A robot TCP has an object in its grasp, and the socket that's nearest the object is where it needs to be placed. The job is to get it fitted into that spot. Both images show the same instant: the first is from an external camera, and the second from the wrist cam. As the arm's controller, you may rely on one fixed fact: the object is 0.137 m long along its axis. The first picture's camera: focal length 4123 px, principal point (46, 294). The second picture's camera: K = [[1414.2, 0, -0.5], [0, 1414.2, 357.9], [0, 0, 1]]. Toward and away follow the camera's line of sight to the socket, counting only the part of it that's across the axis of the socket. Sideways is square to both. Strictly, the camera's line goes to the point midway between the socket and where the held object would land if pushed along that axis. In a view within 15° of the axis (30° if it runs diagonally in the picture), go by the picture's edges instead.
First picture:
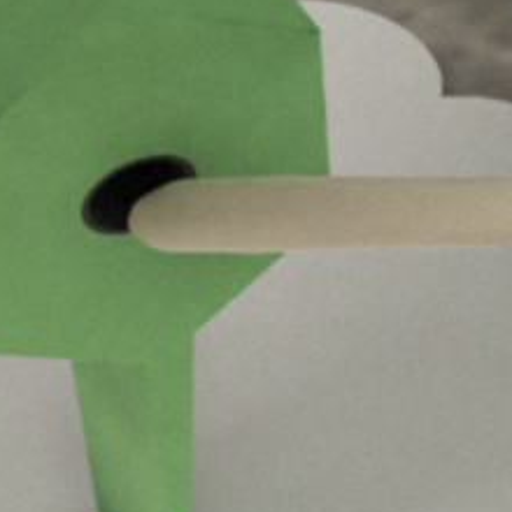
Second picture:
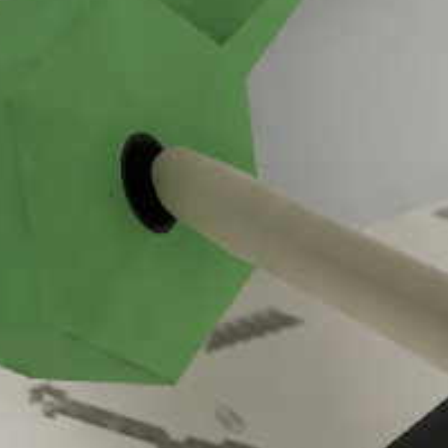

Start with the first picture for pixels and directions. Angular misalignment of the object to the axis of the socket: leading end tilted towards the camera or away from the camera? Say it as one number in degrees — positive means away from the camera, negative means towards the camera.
29

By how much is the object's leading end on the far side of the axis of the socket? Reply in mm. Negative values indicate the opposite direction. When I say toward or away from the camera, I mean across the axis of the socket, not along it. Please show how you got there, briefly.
The first picture: leading end at (154, 215), socket at (139, 195)
The second picture: leading end at (172, 178), socket at (151, 183)
Let g be the gap along the axis, d the offset away from the first picture's camera, and s the offset to the right in the first picture
s ≈ 0.1 mm
In the first picture it looks 3.1 mm out along the axis: 0.72 g + 0.7 d = 3.1
In the second picture it looks -0.5 mm across the axis (down is positive): -0.84 d - 0.55 s = -0.5
Solving: g = 3.8 mm, d = 0.5 mm
Answer: 0.5

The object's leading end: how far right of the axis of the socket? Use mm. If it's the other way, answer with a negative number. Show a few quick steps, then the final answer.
Leading end at (154, 215), socket at (139, 195)
Gap along the axis ≈ 3.9 mm
Pushed straight in, it lands at (141, 197)
Its miss has a component of 0.7 px right
Scale that way ≈ 8.21 px/mm
Offset = 0.7 / 8.21 = 0.1 mm
Answer: 0.1

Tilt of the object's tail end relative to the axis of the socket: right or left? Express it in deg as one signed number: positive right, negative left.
22
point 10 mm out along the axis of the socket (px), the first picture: (174, 243)
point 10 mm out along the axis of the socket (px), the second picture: (207, 178)
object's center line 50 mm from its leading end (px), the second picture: (304, 246)
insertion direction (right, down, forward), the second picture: [-0.69, -0.02, 0.72]
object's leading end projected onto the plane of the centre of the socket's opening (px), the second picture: (151, 180)

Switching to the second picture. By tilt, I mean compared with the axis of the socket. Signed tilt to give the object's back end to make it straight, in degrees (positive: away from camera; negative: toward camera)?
+35°

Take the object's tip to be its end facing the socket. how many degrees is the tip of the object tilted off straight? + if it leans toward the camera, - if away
-35°
